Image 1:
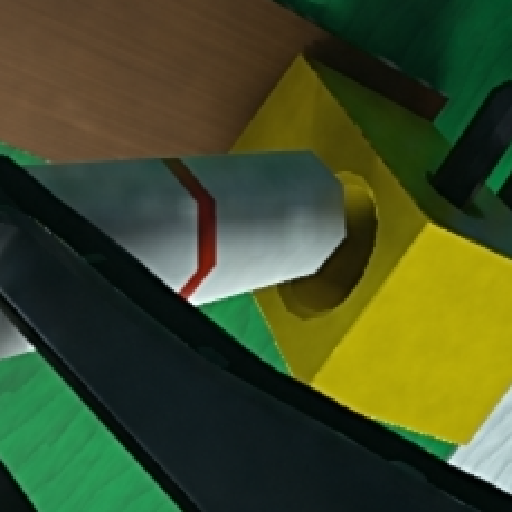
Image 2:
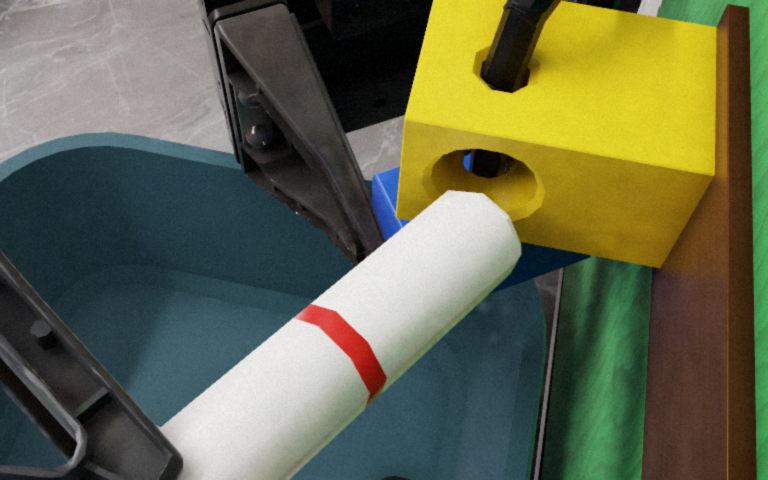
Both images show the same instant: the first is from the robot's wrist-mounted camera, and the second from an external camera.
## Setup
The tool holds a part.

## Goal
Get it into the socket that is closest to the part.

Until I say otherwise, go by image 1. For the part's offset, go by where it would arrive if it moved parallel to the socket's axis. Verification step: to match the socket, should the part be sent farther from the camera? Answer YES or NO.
NO
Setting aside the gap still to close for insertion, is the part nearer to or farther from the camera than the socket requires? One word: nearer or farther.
farther
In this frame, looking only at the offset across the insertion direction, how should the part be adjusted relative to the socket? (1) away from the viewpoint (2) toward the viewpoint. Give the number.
2
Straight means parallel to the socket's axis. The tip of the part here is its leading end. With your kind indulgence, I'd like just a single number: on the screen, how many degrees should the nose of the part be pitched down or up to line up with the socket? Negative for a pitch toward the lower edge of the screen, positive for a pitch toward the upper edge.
-15°
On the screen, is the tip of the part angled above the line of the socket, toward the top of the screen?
Yes
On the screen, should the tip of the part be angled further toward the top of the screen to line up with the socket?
No
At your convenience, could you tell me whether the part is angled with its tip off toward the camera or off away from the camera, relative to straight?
Away
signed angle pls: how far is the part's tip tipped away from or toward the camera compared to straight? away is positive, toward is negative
+29°
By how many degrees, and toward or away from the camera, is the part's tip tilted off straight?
29 degrees, away from the camera.
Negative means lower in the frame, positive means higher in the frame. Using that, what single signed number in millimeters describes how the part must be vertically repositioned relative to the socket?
-3 mm
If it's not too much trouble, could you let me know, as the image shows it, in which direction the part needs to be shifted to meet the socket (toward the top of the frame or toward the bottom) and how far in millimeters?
Toward the bottom of the frame, 3 mm
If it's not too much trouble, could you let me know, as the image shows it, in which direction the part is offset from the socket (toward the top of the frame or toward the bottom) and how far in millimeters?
Toward the top of the frame, 3 mm
